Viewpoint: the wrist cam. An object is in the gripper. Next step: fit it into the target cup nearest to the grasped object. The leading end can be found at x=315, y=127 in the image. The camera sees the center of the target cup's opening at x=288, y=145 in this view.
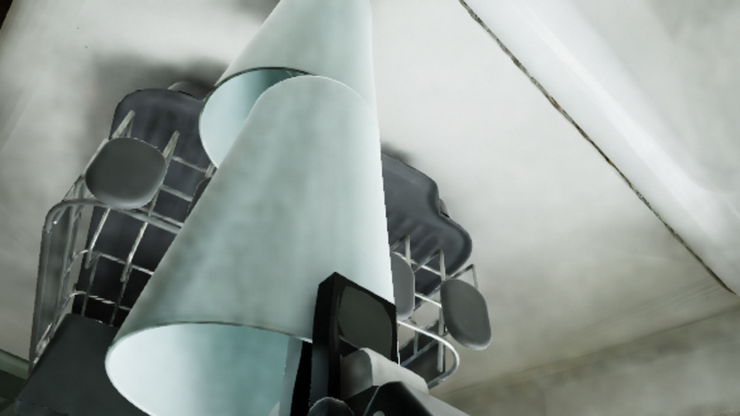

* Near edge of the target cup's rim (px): x=308, y=74
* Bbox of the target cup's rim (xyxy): [201, 68, 375, 205]
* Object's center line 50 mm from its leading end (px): x=296, y=209
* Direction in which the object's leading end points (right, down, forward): [0.12, -0.75, 0.65]
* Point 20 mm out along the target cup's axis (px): x=279, y=173
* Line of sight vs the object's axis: 40°
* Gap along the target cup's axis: 9.7 mm
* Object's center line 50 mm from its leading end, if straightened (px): x=293, y=209
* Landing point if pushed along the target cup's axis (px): x=319, y=114
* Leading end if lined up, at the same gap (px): x=284, y=158

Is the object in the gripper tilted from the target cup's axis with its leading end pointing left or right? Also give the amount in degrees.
Left, 1°

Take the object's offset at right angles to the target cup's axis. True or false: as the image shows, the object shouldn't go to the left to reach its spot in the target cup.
False

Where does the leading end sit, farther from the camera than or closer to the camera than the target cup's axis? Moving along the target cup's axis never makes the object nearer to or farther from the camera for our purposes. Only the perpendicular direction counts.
Closer

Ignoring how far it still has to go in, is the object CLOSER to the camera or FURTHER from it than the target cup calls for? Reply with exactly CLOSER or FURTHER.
CLOSER
